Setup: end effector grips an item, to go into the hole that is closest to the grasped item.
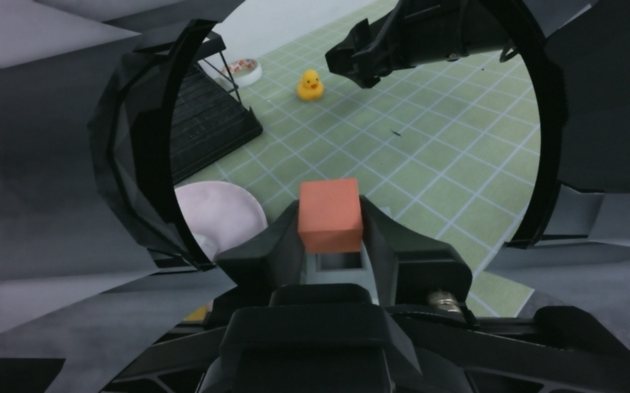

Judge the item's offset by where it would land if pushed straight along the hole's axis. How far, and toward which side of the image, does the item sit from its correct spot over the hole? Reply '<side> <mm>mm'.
left 3.2mm

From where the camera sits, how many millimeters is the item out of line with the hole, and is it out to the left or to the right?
3.2 mm, to the left

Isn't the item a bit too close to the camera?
No

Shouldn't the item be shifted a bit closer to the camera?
Yes

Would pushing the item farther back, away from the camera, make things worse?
Yes
